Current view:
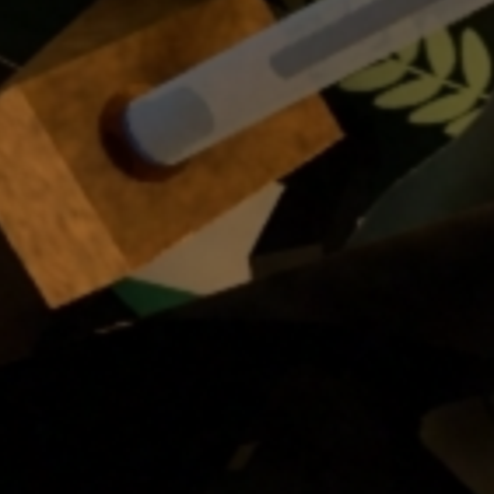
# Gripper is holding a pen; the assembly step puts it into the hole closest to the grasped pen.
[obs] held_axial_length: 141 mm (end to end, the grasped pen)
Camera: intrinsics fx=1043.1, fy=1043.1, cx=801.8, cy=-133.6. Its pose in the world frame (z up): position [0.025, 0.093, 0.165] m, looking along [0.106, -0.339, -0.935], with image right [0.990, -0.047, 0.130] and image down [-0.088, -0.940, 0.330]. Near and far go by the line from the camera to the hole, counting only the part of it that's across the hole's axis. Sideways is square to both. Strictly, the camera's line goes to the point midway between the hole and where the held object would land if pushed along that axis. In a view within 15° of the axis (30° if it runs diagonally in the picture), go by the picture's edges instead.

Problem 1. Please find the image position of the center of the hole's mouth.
(148, 133)
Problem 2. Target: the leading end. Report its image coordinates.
(143, 136)
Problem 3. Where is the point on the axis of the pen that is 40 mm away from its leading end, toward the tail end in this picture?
(381, 12)
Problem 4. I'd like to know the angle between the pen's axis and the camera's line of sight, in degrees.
40°
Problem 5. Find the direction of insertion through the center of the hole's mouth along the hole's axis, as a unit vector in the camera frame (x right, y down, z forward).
[-0.77, 0.39, 0.51]
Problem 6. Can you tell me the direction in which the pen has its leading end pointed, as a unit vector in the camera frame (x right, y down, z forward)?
[-0.86, 0.43, 0.27]
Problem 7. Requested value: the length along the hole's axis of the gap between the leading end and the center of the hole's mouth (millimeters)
3.1 mm
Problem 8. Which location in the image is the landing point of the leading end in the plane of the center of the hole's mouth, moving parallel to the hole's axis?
(133, 142)
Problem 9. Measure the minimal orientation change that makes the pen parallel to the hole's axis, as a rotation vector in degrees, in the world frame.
[5, -13, 6]
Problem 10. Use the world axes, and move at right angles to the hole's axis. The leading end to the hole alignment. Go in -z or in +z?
-z
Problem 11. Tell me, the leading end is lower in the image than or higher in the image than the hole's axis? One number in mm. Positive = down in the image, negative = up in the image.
0.1
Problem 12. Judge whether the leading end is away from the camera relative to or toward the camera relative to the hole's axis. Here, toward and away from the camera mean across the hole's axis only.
toward
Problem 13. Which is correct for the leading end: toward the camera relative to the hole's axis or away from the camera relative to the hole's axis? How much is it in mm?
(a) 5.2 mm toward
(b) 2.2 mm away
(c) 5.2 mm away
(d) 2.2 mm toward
d
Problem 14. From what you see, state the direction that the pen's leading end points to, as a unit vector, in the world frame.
[-0.86, -0.45, -0.22]
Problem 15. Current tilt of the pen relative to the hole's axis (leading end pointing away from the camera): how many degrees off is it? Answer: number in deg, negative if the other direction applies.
-15
